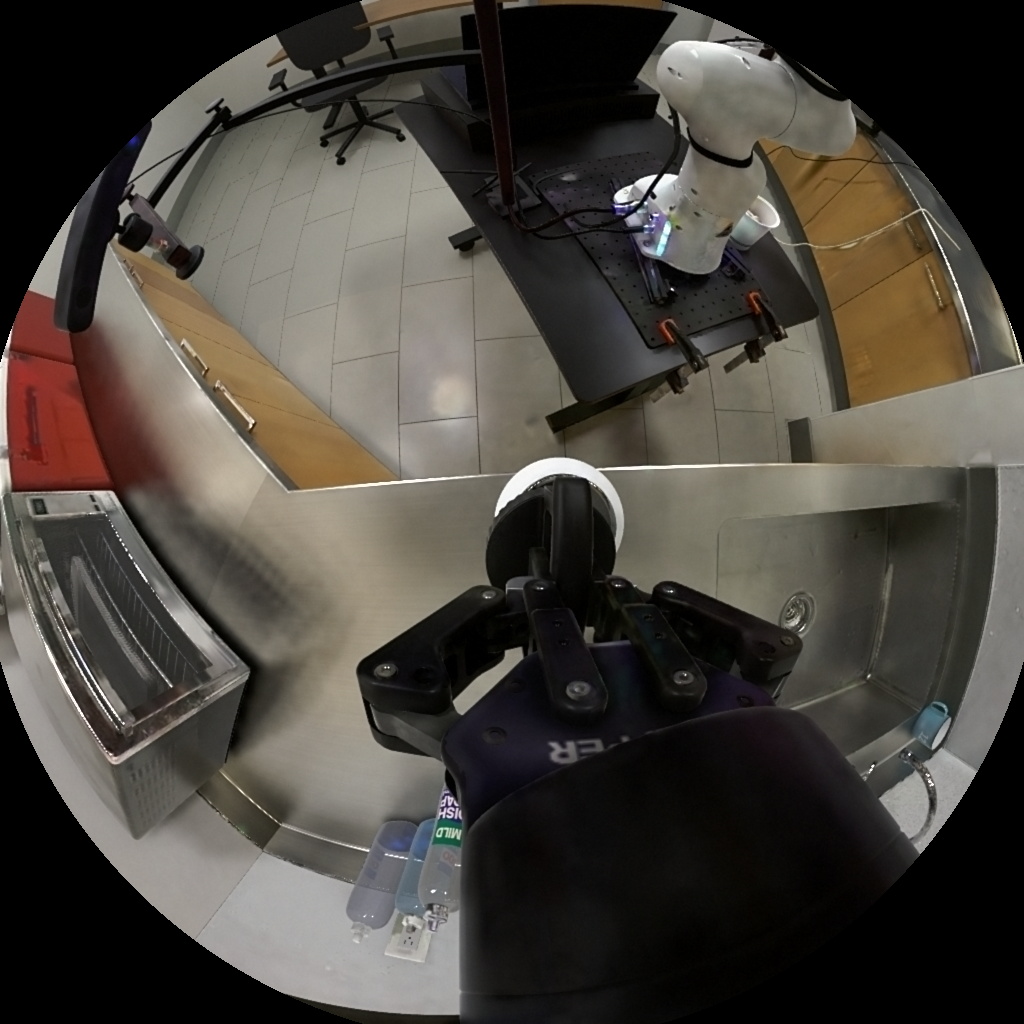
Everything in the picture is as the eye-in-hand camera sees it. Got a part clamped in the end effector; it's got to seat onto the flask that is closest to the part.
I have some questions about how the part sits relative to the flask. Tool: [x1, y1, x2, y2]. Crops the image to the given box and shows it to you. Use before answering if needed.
[390, 410, 680, 700]
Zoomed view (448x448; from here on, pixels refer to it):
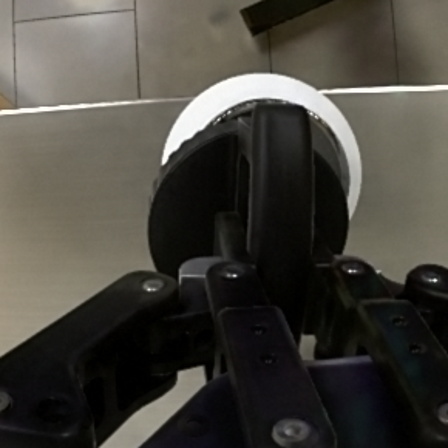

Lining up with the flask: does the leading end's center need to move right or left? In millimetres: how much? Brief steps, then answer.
Leading end at (242, 212), flask at (269, 182)
Gap along the axis ≈ 8.2 mm
Pushed straight on, it lands at (241, 209)
Its miss has a component of 28.0 px left
Scale that way ≈ 2.63 px/mm
Offset = 28.0 / 2.63 = 10.6 mm
Answer: right, 10.6 mm

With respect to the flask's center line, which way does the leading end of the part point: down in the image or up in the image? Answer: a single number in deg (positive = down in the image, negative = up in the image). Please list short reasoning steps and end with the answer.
Leading end at (242, 212)
50 mm back along its center line: (271, 265)
If it were straight, that would be at (249, 238)
The difference has a component of 27.8 px down in the image
At about 3.48 px/mm, that's 27.8 / 3.48 = 8.0 mm
Its tail end leans asin(8.0 / 50) = 9° that way, so its leading end points up in the image
Answer: -9

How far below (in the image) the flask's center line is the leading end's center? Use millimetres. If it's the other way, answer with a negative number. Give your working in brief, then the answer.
Leading end at (242, 212), flask at (269, 182)
Gap along the axis ≈ 8.2 mm
Pushed straight on, it lands at (241, 209)
Its miss has a component of 27.2 px down in the image
Scale that way ≈ 2.62 px/mm
Offset = 27.2 / 2.62 = 10.4 mm
Answer: 10.4

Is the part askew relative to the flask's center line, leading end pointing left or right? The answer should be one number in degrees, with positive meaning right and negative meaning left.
-7

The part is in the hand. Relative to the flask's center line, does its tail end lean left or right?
right

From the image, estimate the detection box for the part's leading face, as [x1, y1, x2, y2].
[147, 119, 331, 297]

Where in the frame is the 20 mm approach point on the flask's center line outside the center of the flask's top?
(274, 187)

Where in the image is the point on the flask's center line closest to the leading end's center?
(271, 184)

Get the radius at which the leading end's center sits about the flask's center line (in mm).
14.9 mm
